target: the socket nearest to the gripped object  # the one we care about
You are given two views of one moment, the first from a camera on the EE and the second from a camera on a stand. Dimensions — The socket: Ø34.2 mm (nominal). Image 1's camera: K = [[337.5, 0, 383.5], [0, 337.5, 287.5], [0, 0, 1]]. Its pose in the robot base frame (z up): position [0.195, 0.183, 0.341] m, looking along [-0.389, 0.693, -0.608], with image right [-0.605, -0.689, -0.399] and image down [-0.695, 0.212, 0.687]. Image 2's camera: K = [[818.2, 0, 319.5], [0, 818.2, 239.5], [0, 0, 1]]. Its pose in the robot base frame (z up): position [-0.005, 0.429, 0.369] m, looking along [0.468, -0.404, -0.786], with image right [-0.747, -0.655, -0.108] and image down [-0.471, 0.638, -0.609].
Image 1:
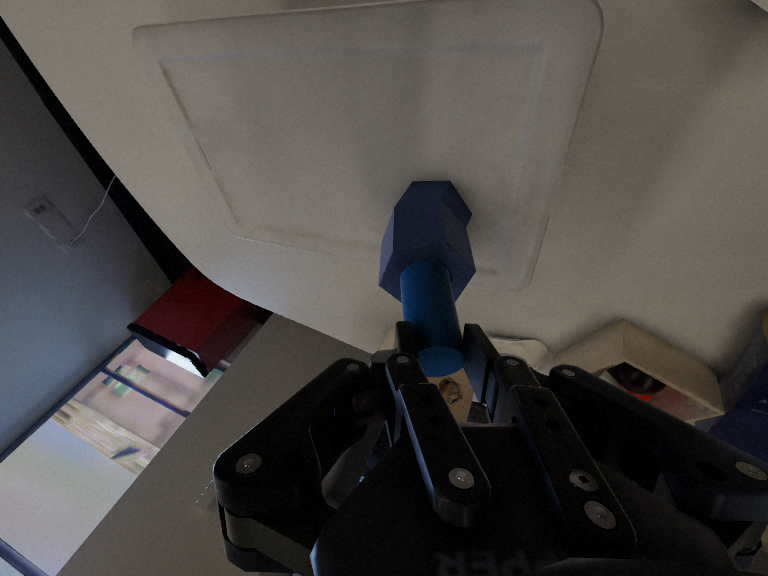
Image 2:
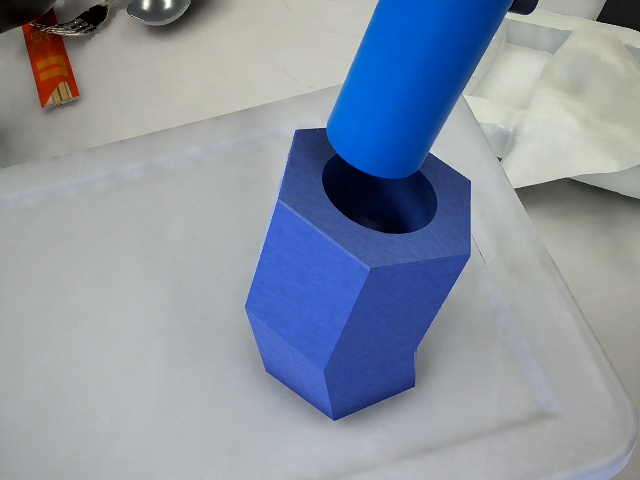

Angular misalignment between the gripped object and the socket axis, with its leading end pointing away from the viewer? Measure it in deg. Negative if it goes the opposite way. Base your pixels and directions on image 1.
-2
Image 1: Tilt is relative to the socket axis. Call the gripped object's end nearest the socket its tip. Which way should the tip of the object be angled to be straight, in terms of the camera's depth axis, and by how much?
Away from the camera, 2°
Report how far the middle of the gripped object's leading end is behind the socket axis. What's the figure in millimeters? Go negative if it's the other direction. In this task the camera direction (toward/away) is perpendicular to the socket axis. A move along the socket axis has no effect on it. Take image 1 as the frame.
-10.3
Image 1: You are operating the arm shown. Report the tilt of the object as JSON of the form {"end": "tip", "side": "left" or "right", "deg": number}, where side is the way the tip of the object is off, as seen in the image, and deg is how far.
{"end": "tip", "side": "left", "deg": 3}
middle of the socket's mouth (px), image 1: [425, 279]
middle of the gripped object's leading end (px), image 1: [424, 277]
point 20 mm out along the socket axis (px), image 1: [427, 302]
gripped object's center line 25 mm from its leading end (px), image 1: [428, 309]
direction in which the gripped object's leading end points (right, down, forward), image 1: [-0.02, -0.73, 0.68]
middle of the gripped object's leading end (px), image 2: [374, 142]
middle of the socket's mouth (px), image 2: [380, 189]
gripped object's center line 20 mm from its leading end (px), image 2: [401, 87]
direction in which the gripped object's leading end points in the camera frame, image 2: [-0.31, 0.64, 0.70]
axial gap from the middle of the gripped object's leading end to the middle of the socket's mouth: 8.6 mm
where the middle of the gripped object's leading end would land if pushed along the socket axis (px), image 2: [366, 164]
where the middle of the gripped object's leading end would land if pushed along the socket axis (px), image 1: [423, 267]
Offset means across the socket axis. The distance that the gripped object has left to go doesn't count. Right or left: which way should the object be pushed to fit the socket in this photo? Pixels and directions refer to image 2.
It should be pushed to the right.
